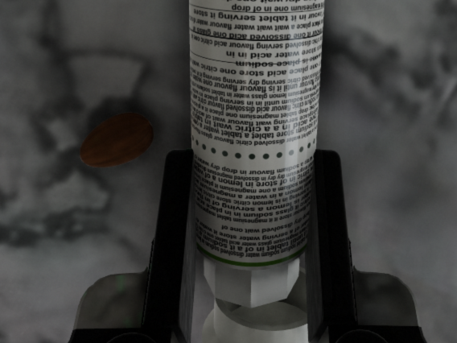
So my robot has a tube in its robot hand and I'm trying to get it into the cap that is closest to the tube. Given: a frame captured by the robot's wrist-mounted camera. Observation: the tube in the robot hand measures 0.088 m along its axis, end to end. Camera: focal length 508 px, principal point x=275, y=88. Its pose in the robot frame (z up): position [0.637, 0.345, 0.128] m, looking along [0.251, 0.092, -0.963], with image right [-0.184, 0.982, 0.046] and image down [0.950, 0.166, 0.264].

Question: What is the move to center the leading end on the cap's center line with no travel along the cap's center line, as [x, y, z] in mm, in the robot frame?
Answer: [-0.8, 5.1, -0.1]

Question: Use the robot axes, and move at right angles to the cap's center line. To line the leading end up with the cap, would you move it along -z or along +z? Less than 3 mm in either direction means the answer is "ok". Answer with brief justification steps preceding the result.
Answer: Move right ≈ 5.1 mm, along [-0.15, 0.99, 0.04]
Move to the far side ≈ 0.3 mm, along [0.03, 0.04, -1.00]
z: 5.1 × 0.04 + 0.3 × -1.0 = -0.1 mm
Answer: ok

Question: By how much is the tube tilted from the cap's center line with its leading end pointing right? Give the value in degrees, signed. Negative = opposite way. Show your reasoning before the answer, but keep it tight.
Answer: Leading end at x=251, y=275
50 mm back along its center line: x=255, y=85
If it were straight, that would be at x=256, y=82
The difference has a component of 0.7 px left
At about 4.4 px/mm, that's 0.7 / 4.4 = 0.2 mm
Its back end leans asin(0.2 / 50) = 0° that way
Answer: 0

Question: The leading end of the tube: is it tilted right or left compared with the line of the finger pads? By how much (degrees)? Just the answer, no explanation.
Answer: right, 1°

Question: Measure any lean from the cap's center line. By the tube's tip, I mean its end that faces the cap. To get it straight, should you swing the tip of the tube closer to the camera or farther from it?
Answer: closer

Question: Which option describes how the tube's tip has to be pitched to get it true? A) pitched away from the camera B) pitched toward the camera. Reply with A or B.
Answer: B

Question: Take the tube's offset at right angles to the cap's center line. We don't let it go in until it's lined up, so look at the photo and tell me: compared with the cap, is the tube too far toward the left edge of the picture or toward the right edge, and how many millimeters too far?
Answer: Toward the left edge, 5.1 mm

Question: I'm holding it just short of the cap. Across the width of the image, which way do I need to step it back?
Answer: To the right.
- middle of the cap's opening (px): x=271, y=292
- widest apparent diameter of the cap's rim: 98 px
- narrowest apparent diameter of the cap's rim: 61 px
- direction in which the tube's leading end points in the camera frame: [-0.03, 0.96, 0.28]
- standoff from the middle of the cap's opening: 4.7 mm
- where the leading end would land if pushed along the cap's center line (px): x=251, y=292
